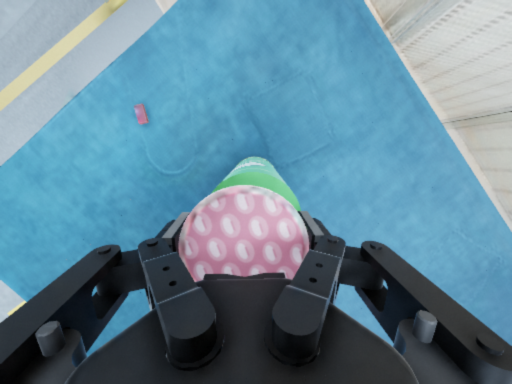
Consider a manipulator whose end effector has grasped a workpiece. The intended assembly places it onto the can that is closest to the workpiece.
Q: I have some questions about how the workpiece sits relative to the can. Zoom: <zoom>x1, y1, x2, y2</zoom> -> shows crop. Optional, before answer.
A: <zoom>100, 100, 350, 350</zoom>
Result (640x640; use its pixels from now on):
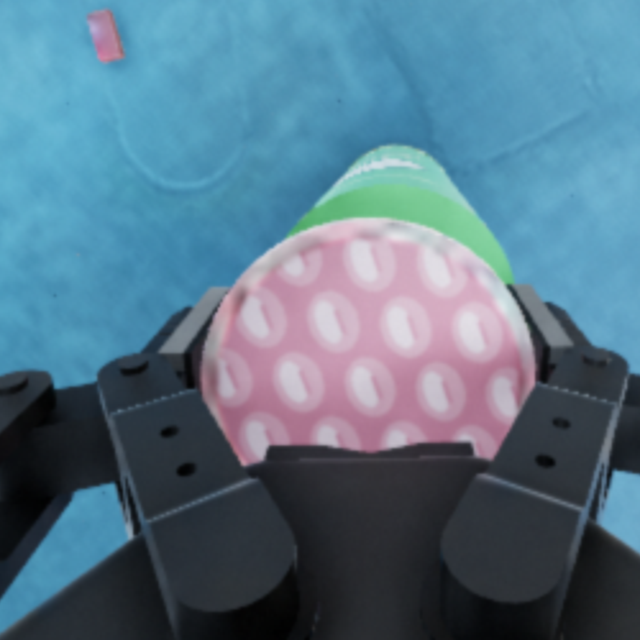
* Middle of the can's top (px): [390, 311]
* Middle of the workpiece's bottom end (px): [370, 378]
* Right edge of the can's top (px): [517, 316]
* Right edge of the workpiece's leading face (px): [531, 383]
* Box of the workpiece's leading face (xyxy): [206, 217, 531, 525]
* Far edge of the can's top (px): [384, 429]
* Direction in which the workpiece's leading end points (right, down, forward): [-0.04, -0.16, 0.99]
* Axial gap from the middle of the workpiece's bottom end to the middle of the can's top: 32 mm
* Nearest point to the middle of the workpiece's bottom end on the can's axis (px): [390, 356]
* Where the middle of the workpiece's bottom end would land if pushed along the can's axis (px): [374, 329]
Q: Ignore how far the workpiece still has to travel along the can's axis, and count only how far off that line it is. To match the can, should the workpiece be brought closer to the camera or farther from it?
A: Closer
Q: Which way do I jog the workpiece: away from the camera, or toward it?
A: toward
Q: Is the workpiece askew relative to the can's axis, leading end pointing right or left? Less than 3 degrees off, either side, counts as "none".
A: none
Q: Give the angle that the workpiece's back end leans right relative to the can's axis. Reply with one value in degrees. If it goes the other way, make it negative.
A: 2
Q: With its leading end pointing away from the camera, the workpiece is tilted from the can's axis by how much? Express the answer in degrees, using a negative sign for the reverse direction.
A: 0
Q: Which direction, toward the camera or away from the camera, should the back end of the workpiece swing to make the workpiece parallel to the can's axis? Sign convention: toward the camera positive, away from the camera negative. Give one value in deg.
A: 0
